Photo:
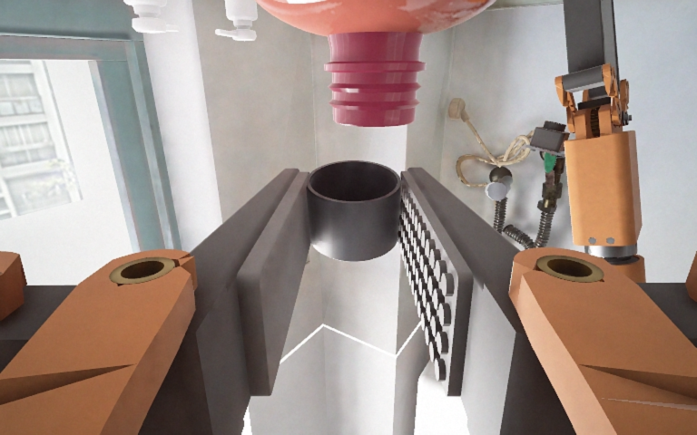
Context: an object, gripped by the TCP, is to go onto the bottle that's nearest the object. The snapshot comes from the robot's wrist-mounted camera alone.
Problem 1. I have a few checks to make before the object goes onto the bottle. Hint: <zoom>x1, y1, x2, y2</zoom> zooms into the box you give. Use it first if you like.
<zoom>230, 70, 460, 300</zoom>
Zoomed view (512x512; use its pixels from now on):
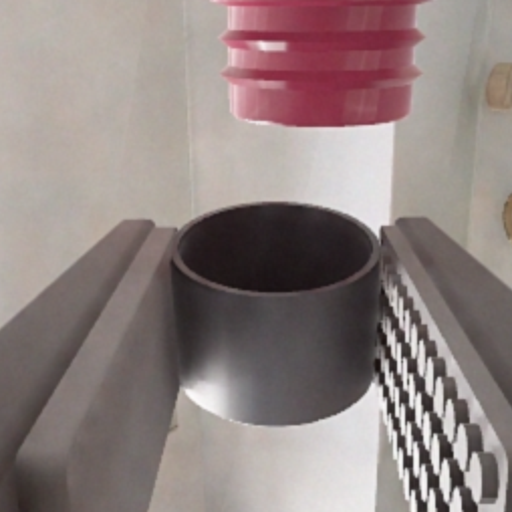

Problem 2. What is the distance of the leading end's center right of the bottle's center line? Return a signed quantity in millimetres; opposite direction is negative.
-5.3

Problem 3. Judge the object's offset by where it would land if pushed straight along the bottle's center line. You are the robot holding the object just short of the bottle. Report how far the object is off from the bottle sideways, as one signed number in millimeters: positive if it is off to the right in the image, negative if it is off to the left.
-5.3 mm

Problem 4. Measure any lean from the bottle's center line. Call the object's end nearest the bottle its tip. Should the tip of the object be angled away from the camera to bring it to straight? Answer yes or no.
yes

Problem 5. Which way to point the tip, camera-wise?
Away from the camera.

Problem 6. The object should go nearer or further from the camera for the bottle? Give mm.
Further, 6.9 mm.

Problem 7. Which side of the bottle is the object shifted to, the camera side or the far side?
The camera side, 6.9 mm.
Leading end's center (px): (275,244)
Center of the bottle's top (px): (320,114)
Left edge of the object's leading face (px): (167,242)
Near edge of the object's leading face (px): (272,298)
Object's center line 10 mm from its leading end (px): (275,314)
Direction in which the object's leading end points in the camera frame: [0.00, -0.85, -0.53]
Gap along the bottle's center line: 14.4 mm
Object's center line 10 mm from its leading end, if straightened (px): (275,321)
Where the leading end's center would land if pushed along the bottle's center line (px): (275,122)
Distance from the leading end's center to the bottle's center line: 8.7 mm
